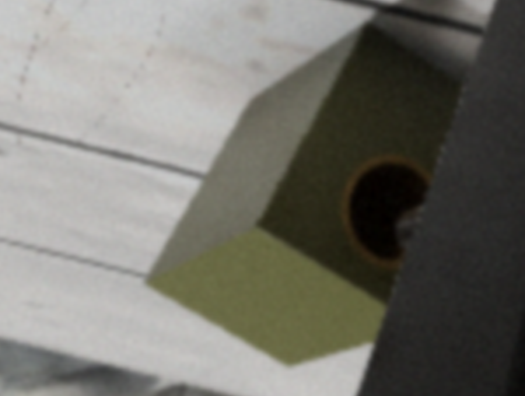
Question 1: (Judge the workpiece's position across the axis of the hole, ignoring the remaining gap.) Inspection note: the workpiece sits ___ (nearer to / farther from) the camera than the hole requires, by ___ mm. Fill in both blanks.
Nearer to, 1.2 mm
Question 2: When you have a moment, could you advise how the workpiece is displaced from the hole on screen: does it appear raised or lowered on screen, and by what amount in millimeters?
Lowered, 3.6 mm
